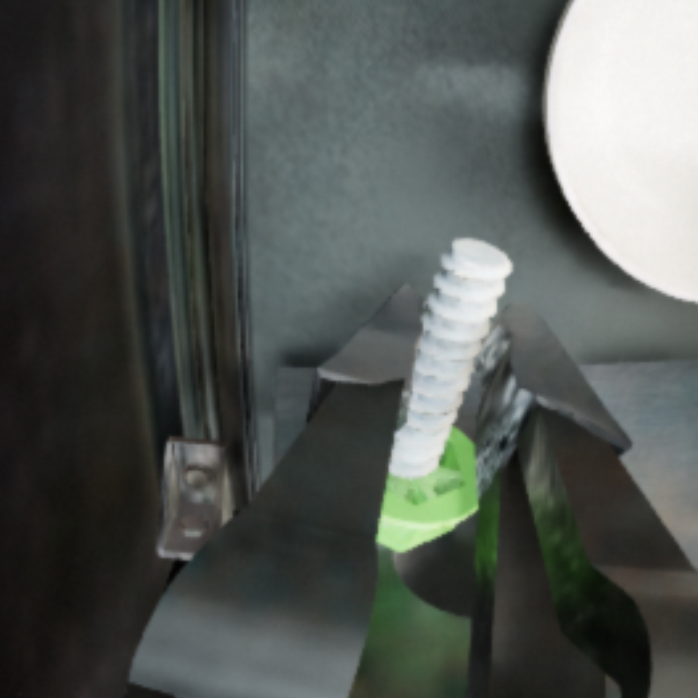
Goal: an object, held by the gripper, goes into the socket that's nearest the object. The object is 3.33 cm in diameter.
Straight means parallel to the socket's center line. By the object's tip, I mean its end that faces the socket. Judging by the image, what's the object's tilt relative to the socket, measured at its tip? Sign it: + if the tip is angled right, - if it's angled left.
-10°

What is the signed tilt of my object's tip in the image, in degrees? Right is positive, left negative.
-10°

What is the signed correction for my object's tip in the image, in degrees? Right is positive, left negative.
10°

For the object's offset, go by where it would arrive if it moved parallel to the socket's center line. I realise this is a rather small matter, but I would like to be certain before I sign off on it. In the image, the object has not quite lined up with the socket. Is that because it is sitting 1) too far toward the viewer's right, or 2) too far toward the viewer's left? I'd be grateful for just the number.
2

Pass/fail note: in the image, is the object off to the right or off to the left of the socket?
Off to the left

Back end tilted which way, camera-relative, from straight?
Toward the camera.

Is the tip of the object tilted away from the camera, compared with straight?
Yes
